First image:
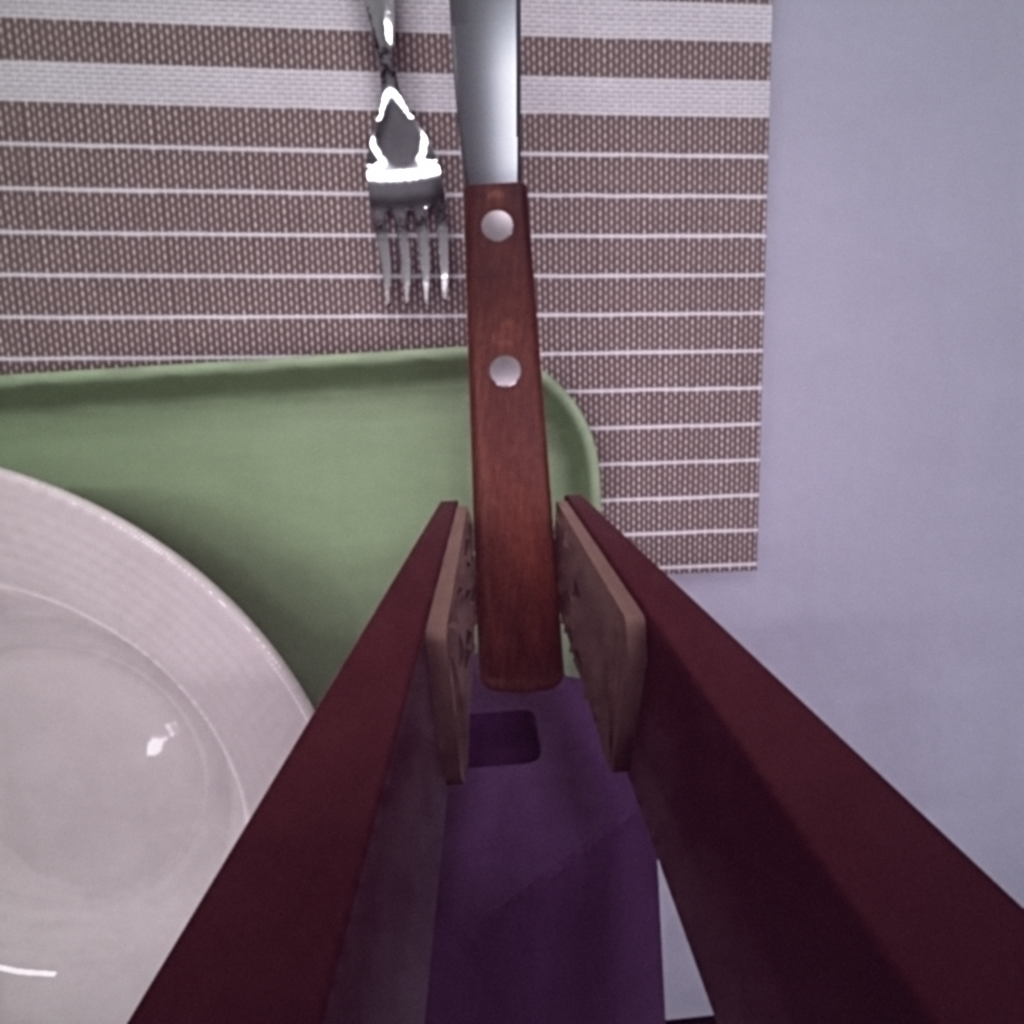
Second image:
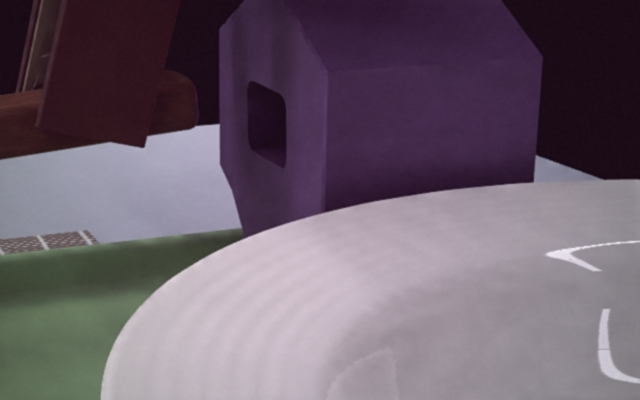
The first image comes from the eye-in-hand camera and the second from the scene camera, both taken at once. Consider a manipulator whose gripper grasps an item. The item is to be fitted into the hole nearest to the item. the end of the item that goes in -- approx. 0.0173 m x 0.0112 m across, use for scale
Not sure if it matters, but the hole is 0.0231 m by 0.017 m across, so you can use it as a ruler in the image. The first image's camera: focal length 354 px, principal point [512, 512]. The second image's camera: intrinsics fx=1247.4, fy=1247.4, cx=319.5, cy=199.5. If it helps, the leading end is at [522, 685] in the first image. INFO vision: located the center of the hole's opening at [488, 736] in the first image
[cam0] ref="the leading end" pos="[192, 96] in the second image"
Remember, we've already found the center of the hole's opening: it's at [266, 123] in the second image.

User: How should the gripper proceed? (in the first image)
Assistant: Swing the item's tail end 5° closer to the camera, pivoting on its leading end. Shift the item 8.2 mm left and 6.2 mm farther from the camera. Then guide it straight in.

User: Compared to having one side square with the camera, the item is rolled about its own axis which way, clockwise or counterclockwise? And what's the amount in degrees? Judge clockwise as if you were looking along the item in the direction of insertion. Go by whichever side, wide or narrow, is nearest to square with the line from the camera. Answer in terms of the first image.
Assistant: Clockwise, 1°
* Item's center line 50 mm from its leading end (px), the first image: [509, 443]
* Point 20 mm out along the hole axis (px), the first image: [480, 651]
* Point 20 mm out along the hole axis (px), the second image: [184, 130]
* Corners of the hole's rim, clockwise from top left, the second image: [247, 78], [287, 97], [286, 171], [247, 147]
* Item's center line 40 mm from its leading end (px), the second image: [19, 125]
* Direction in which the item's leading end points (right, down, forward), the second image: [0.91, -0.18, 0.37]
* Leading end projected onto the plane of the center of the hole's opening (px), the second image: [252, 92]
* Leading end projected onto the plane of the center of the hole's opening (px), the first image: [527, 752]

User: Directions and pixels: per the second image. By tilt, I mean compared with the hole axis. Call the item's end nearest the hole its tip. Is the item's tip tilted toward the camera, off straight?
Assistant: Yes.

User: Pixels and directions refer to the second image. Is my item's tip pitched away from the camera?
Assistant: No.
